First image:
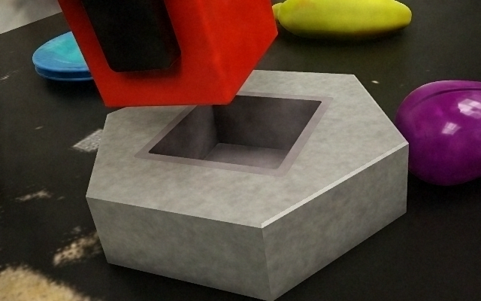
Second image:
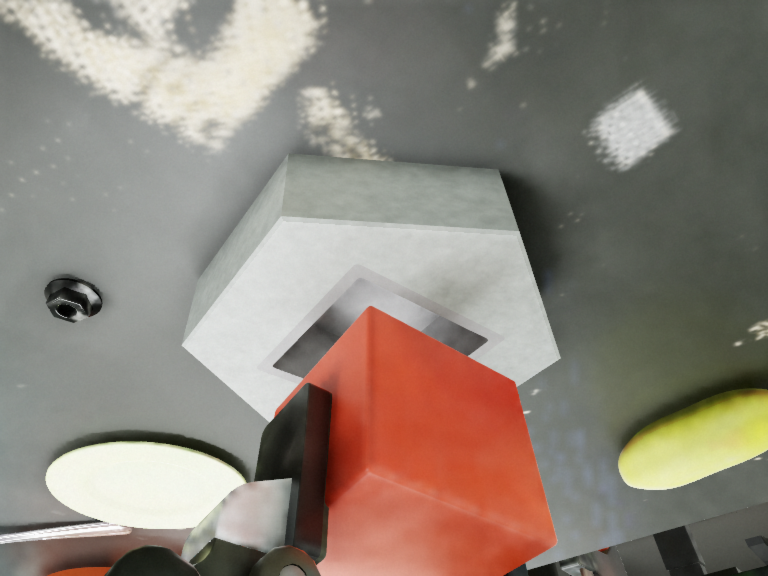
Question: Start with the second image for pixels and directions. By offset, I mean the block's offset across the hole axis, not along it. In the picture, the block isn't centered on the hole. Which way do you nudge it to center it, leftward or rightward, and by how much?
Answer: Leftward, 3.2 mm
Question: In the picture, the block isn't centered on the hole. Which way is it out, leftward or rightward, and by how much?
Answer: Rightward, 3.2 mm
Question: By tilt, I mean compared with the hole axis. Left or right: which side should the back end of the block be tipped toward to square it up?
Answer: Right
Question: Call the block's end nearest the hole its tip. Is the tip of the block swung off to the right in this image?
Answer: Yes.
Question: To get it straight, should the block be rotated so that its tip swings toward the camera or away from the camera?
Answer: Toward the camera
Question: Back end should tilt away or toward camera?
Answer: away
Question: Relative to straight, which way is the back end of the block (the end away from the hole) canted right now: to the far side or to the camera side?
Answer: Camera side
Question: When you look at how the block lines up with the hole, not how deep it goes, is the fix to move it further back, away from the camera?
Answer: Yes
